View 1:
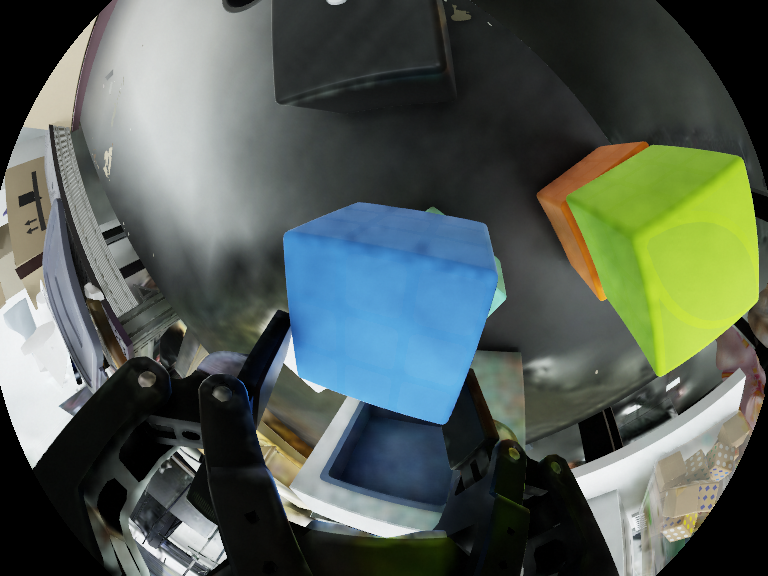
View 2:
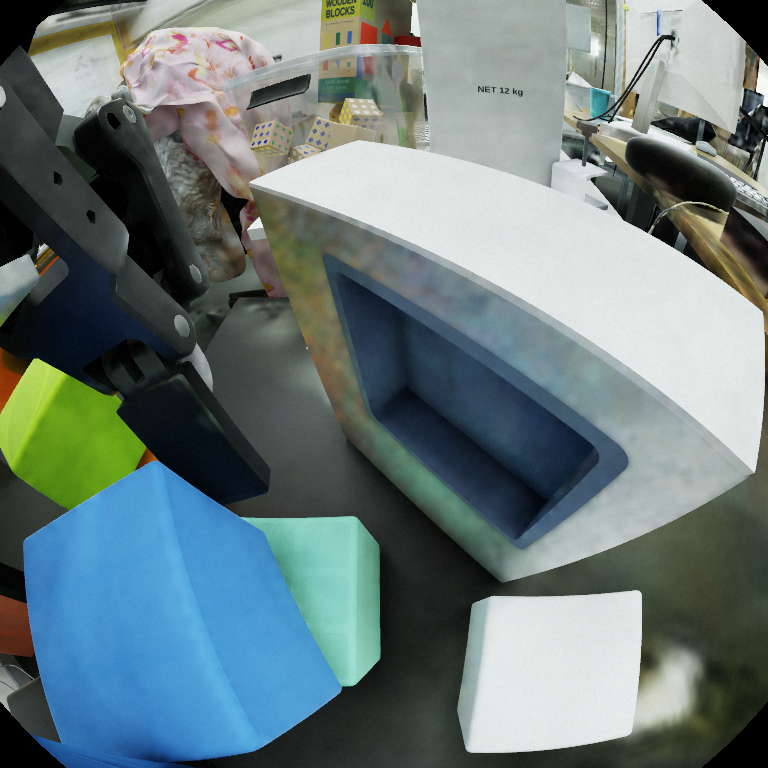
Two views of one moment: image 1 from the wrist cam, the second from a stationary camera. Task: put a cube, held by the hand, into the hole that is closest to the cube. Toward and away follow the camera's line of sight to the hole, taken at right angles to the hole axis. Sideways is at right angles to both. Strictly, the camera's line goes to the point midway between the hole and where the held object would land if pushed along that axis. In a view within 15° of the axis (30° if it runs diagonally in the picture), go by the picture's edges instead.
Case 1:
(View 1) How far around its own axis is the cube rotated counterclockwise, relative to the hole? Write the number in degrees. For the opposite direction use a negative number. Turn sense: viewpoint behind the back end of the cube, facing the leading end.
+0.9
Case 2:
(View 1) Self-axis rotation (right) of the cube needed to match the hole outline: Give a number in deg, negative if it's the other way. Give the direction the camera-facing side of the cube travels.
-0.9
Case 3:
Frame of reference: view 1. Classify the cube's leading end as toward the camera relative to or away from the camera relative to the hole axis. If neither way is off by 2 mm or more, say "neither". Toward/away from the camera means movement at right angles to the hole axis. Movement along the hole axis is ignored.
Away
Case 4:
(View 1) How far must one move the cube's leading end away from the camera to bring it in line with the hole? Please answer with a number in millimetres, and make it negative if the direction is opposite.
-7.2
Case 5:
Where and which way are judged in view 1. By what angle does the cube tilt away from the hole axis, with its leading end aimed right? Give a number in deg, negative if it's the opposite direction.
-11.5
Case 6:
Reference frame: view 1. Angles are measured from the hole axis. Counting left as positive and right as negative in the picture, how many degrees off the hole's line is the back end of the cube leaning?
-11.5°
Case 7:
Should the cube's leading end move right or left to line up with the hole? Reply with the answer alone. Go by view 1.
Left
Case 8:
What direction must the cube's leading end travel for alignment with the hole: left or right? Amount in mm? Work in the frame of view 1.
Left, 1.9 mm
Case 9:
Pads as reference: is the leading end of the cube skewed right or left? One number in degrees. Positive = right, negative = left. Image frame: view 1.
+17.2
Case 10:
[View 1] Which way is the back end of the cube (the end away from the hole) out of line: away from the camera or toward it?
Toward it
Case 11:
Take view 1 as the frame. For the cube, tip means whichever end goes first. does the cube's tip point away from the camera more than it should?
yes
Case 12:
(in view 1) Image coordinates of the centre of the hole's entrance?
(399, 446)
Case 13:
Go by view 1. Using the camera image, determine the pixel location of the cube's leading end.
(388, 357)
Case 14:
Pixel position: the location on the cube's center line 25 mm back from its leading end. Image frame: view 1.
(394, 308)
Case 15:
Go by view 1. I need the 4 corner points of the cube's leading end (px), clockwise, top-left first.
(352, 309), (462, 337), (444, 427), (293, 377)
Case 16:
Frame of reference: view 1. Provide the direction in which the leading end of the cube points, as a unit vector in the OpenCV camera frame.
[-0.08, 0.88, 0.47]
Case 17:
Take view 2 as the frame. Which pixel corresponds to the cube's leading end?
(259, 603)
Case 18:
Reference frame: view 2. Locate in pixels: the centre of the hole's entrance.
(441, 428)
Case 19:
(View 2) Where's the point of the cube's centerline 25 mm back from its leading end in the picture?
(182, 633)
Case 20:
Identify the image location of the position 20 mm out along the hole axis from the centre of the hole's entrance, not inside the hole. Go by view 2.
(378, 485)
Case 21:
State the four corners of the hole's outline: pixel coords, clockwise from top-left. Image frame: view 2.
(333, 268), (613, 460), (514, 540), (369, 413)
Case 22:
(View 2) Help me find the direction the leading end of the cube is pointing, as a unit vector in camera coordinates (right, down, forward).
[0.86, -0.46, 0.21]
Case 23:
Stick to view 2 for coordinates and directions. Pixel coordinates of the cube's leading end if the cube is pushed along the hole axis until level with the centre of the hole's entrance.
(444, 445)
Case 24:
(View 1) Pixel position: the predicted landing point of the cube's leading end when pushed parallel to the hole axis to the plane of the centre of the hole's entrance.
(400, 436)
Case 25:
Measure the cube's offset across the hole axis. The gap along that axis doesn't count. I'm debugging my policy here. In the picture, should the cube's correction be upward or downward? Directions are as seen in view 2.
Upward
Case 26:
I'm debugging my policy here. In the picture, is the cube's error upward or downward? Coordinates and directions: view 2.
Downward
